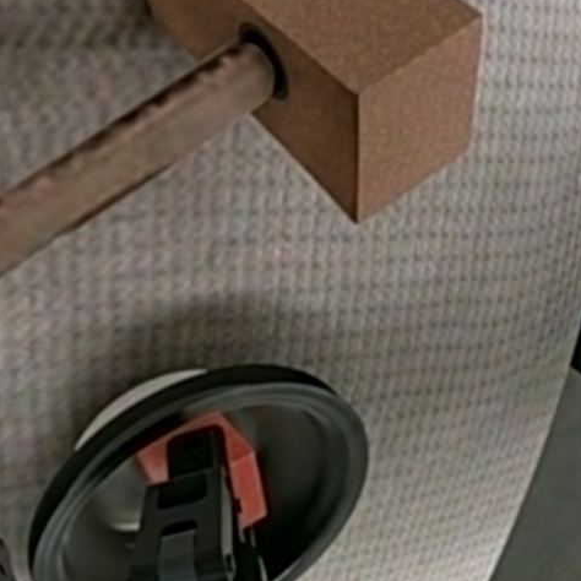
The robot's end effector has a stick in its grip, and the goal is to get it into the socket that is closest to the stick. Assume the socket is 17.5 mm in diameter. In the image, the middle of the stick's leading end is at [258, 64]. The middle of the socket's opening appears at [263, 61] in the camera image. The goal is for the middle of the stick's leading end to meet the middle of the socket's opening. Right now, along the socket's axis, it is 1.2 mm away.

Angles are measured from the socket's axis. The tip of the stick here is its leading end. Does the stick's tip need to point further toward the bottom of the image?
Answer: Yes
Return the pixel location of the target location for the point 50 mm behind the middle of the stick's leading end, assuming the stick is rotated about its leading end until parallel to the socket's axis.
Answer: [88, 158]
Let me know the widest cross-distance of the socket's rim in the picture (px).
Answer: 71 px
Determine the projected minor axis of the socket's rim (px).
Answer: 26 px
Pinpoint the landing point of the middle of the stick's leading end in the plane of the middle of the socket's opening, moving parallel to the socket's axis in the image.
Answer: [262, 61]
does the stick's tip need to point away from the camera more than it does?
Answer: no
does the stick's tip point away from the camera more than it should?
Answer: yes
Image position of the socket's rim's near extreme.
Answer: [274, 54]
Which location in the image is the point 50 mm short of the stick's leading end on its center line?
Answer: [102, 169]
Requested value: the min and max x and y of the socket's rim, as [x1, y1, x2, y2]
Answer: [243, 29, 283, 93]
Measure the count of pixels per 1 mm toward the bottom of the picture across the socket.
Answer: 4.0
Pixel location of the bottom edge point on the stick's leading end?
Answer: [273, 87]
